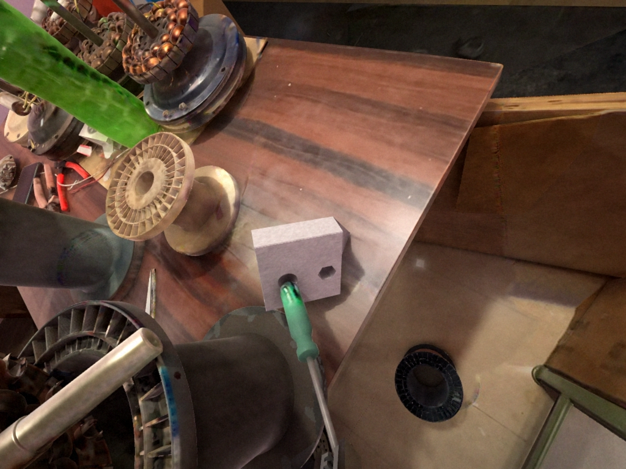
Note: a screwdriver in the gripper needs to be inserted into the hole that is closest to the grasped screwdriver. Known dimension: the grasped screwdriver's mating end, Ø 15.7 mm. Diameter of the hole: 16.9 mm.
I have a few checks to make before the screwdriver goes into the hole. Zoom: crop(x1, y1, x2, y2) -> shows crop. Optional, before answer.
crop(240, 240, 350, 350)
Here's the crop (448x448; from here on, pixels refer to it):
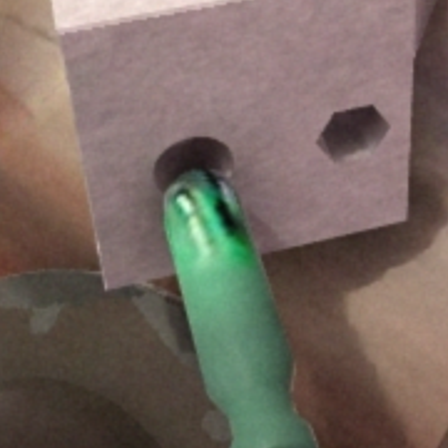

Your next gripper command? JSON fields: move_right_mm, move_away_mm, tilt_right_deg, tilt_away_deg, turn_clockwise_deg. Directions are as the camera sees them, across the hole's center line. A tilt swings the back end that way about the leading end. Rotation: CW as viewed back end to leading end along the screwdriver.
{"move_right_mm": 0.6, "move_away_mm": -3.0, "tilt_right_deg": -1, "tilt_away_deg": 1, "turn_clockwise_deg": 0}

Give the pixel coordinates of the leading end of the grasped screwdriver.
[196, 187]

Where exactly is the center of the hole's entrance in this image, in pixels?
[193, 168]

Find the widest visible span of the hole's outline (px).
84

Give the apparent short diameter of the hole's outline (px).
60

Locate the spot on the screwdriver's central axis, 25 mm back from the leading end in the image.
[223, 279]

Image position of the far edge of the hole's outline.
[201, 197]

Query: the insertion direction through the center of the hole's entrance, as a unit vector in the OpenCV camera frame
[-0.27, -0.54, 0.80]

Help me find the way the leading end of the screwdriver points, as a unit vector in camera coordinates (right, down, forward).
[-0.28, -0.52, 0.81]

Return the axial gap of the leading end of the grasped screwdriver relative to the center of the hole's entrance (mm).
2

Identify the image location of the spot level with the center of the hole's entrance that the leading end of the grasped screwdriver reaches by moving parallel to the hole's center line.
[193, 179]

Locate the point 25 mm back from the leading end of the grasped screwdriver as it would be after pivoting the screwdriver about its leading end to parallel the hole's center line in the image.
[222, 280]
